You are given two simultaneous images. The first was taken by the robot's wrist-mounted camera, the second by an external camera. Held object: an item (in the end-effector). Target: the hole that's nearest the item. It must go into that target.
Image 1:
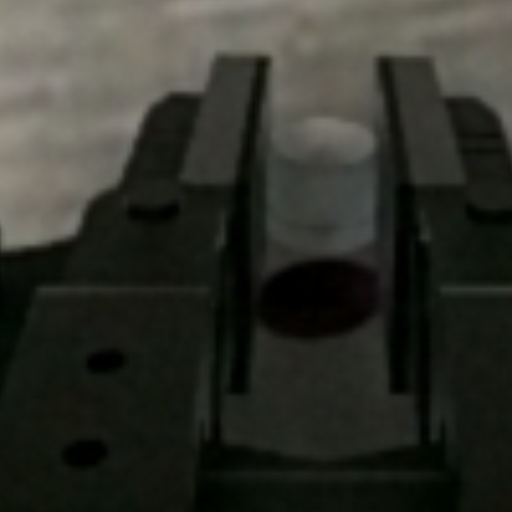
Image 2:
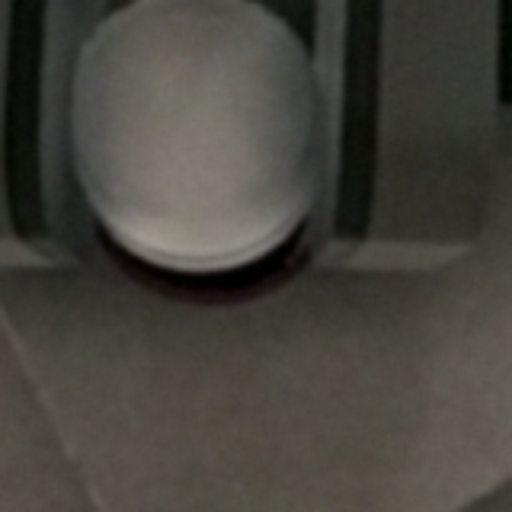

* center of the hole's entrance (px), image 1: (317,296)
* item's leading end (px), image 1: (322,222)
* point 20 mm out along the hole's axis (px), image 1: (299,148)
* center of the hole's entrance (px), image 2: (210,177)
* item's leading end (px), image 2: (199,148)
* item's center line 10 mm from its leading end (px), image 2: (193,102)
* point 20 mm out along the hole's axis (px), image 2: (253,88)
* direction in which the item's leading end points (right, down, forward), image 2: [-0.24, 0.19, 0.95]
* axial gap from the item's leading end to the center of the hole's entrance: 9.7 mm
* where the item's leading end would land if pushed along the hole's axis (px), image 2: (185,185)
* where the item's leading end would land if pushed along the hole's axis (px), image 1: (331,292)

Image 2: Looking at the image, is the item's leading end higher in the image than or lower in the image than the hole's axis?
lower

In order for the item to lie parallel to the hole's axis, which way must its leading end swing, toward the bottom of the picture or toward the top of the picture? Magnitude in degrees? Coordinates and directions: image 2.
1.4° down

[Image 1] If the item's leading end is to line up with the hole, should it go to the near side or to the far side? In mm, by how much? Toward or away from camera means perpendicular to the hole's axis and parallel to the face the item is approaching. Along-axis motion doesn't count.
0.5 mm to the near side
